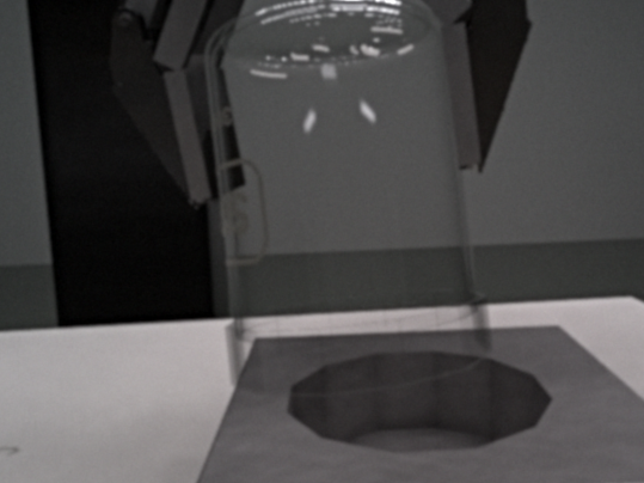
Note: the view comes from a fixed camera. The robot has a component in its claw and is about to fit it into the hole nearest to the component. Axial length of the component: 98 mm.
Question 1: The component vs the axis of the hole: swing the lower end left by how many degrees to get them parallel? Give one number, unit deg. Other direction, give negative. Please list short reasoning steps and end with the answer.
Lower end at (362, 362)
50 mm back along its center line: (344, 194)
If it were straight, that would be at (358, 194)
The difference has a component of 15.0 px left
At about 3.44 px/mm, that's 15.0 / 3.44 = 4.4 mm
Its upper end leans asin(4.4 / 50) = 5° that way, so its lower end points right
=> 5
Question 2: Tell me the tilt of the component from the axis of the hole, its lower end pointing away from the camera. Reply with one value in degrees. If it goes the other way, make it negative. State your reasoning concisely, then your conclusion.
If it were straight, the component would be seen about 71° from end-on
It's seen about 79° from end-on
Its upper end leans 79 - 71 = 8° away from the camera, so its lower end points towards the camera
=> -8
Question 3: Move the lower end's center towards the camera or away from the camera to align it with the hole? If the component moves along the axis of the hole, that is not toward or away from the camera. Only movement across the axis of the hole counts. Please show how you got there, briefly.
Lower end at (362, 362), hole at (417, 392)
Gap along the axis ≈ 8.4 mm
Pushed straight in, it lands at (363, 389)
Its miss has a component of 4.0 px away from the camera
Scale that way ≈ 1.26 px/mm
Offset = 4.0 / 1.26 = 3.2 mm
=> towards
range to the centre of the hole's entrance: 20.7 cm
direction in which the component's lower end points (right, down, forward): [0.11, 0.99, 0.01]
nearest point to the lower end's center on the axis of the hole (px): (417, 364)
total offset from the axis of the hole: 16.3 mm
